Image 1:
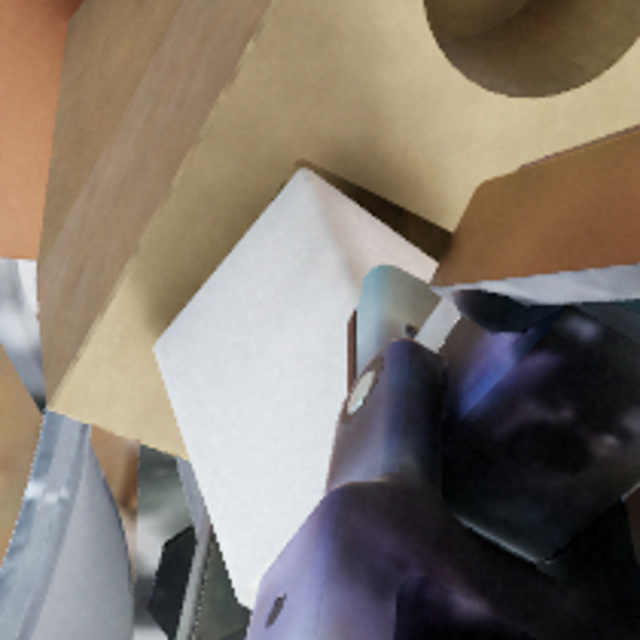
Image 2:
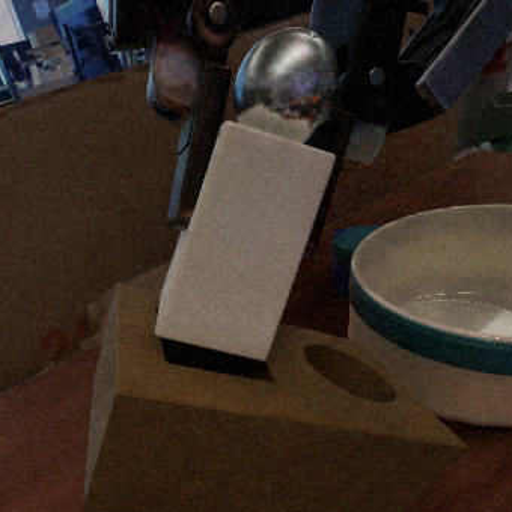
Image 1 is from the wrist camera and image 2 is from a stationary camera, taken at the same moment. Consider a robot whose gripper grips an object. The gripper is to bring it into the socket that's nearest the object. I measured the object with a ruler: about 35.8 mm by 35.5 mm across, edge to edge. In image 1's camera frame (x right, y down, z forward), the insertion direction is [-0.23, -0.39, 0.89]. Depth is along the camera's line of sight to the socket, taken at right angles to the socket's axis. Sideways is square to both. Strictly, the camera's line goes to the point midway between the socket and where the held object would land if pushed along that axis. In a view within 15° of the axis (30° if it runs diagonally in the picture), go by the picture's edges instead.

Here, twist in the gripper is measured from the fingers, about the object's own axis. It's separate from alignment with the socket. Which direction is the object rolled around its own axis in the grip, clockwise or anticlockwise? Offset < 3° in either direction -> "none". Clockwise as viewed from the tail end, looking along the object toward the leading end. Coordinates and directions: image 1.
Clockwise

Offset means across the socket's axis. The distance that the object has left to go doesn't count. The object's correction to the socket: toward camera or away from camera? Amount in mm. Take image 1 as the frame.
Away from camera, 3 mm.

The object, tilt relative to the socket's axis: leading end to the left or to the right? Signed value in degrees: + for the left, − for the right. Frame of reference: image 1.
-3

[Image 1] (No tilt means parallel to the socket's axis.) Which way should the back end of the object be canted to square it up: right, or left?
It should be canted right.

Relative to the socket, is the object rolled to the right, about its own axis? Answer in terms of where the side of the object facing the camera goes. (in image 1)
Yes

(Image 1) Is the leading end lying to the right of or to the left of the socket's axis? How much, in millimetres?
Left, 4 mm

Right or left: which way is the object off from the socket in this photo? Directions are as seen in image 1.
It's off to the left.

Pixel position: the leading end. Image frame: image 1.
(316, 319)

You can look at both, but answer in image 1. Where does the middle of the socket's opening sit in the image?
(340, 310)

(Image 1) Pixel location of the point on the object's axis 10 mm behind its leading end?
(330, 352)

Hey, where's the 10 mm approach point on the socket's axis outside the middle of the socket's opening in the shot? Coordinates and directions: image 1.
(358, 341)

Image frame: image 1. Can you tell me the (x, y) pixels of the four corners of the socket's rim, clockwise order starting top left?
(297, 156), (500, 255), (378, 447), (175, 367)

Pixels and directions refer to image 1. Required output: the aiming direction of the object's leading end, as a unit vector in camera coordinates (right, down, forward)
[-0.18, -0.42, 0.89]

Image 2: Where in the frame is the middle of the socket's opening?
(211, 341)

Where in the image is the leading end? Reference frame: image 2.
(207, 326)

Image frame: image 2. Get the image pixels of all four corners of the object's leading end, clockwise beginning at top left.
(160, 296), (248, 318), (266, 364), (153, 337)

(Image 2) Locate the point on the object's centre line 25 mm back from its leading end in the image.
(231, 255)

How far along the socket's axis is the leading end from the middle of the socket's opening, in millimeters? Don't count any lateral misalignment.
3 mm

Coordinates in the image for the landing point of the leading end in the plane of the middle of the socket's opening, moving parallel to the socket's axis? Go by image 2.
(204, 334)

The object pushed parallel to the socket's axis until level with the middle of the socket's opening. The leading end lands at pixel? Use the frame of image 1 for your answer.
(311, 309)

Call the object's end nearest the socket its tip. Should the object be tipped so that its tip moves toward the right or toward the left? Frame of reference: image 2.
Its tip should move toward the left.

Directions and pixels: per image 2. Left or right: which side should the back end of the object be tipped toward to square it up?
Right
